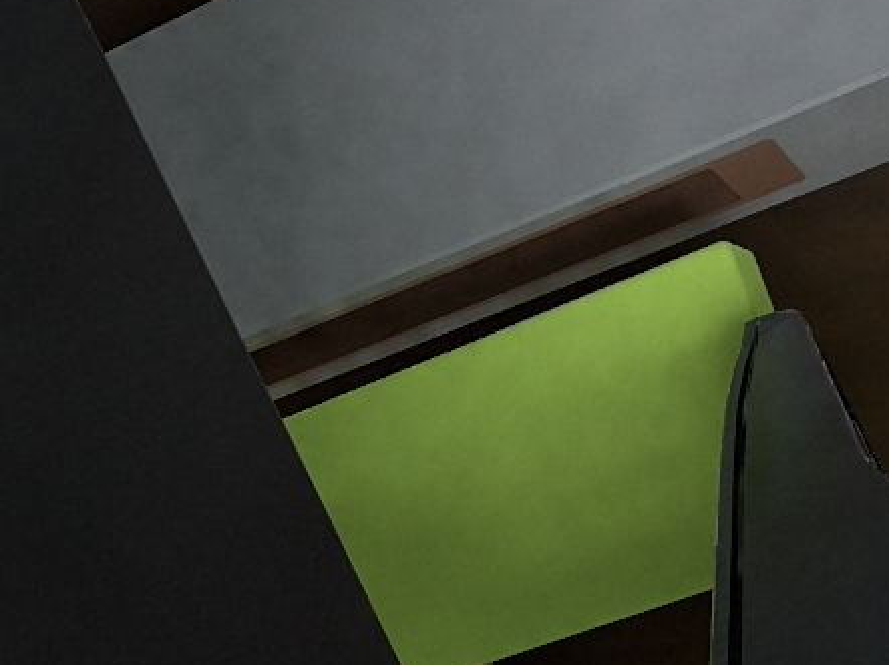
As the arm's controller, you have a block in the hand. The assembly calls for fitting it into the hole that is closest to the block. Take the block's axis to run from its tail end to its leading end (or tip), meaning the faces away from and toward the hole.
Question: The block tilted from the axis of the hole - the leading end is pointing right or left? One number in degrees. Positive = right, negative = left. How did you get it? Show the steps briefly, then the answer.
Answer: Leading end at [458, 356]
20 mm back along its center line: [530, 562]
If it were straight, that would be at [514, 564]
The difference has a component of 15.8 px right
At about 11.12 px/mm, that's 15.8 / 11.12 = 1.4 mm
Its tail end leans asin(1.4 / 20) = 4° that way, so its leading end points left
Answer: -4

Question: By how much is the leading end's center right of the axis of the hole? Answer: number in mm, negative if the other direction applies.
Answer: -2.5

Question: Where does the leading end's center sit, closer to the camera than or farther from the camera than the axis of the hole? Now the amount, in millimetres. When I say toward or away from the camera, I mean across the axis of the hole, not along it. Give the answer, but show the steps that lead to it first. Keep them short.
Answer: Leading end at [458, 356], hole at [466, 287]
Gap along the axis ≈ 10.7 mm
Pushed straight in, it lands at [430, 250]
Its miss has a component of 44.3 px closer to the camera
Scale that way ≈ 3.39 px/mm
Offset = 44.3 / 3.39 = 13.1 mm
Answer: 13.1 mm closer

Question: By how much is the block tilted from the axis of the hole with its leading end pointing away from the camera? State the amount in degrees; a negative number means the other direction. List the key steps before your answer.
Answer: If it were straight, the block would be seen about 74° from end-on
It's seen about 82° from end-on
Its tail end leans 82 - 74 = 8° farther from the camera, so its leading end points closer to the camera
Answer: -8
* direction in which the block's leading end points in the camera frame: [-0.32, -0.94, 0.12]
